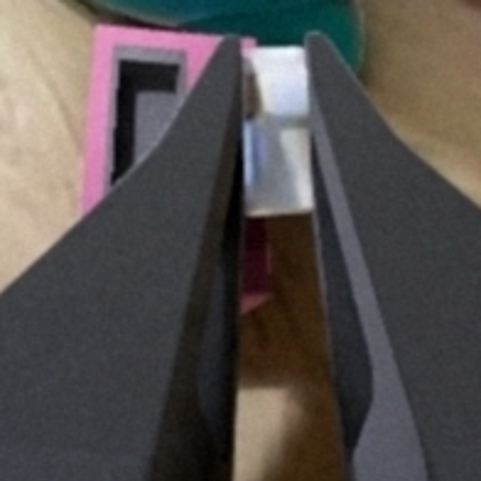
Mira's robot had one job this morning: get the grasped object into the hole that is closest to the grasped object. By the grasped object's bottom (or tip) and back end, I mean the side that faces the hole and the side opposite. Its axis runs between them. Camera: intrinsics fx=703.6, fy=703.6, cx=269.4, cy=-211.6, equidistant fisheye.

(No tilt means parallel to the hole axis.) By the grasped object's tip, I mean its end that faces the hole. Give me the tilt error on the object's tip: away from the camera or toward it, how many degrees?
Away from the camera, 12°
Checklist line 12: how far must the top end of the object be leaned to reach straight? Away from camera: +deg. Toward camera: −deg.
12°
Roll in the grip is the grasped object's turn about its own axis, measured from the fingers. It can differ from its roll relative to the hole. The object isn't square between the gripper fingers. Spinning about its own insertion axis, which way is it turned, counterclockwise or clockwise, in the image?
counterclockwise
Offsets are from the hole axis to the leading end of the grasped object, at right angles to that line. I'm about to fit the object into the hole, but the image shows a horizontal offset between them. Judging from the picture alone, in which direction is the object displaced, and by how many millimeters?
Right, 19.2 mm.
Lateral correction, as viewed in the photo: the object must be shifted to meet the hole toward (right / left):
Left
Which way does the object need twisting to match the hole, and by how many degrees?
Clockwise, 2°
